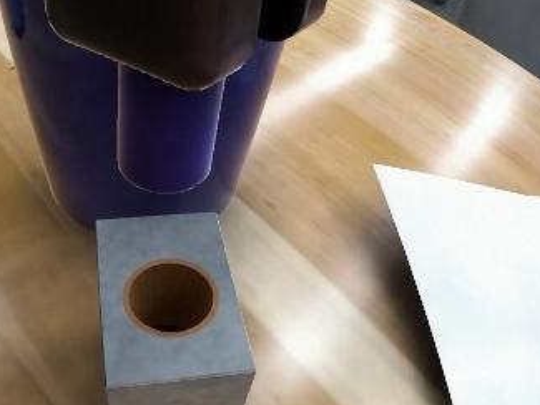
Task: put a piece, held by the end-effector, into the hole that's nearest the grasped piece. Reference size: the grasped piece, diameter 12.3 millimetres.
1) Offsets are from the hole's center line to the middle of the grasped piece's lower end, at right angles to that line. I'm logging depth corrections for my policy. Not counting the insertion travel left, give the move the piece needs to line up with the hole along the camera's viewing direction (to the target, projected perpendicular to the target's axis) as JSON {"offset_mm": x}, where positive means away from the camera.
{"offset_mm": -1}
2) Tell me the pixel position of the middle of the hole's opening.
(171, 295)
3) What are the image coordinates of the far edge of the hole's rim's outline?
(172, 263)
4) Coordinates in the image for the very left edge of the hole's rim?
(128, 294)
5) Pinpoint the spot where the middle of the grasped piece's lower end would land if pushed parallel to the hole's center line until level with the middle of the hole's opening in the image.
(160, 292)
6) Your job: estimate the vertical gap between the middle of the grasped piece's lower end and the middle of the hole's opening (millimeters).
29 mm
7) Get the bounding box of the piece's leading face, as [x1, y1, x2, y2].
[117, 137, 210, 195]
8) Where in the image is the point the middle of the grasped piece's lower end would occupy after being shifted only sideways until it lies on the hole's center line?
(178, 168)
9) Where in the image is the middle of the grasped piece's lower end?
(164, 164)
